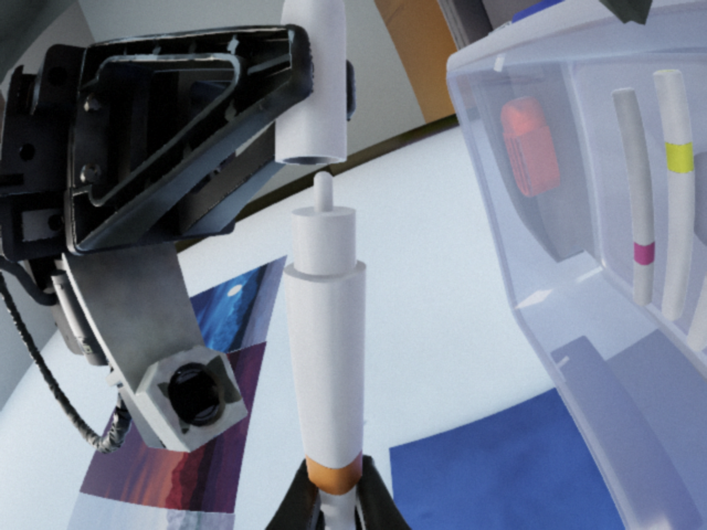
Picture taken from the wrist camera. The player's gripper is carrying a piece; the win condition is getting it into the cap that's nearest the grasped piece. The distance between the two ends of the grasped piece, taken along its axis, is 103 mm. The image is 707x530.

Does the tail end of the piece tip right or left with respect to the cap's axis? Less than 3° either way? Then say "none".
none
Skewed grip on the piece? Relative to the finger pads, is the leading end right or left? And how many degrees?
0°
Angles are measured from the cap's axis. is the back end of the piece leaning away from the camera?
yes
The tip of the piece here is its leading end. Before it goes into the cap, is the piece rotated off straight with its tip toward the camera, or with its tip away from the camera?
It's rotated with its tip toward the camera.
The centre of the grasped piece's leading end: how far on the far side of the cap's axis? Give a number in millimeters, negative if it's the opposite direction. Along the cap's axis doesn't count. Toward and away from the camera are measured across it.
-13
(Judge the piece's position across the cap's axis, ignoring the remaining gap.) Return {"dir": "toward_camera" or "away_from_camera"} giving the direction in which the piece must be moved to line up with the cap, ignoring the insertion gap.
{"dir": "away_from_camera"}
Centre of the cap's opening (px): (311, 160)
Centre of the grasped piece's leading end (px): (323, 171)
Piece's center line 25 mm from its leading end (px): (327, 317)
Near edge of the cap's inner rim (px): (310, 156)
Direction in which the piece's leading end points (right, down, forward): [0.00, -0.94, -0.33]
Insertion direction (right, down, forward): [-0.01, -0.98, -0.18]
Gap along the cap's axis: 4 mm
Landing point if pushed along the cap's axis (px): (323, 148)
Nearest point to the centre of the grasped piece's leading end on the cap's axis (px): (311, 178)
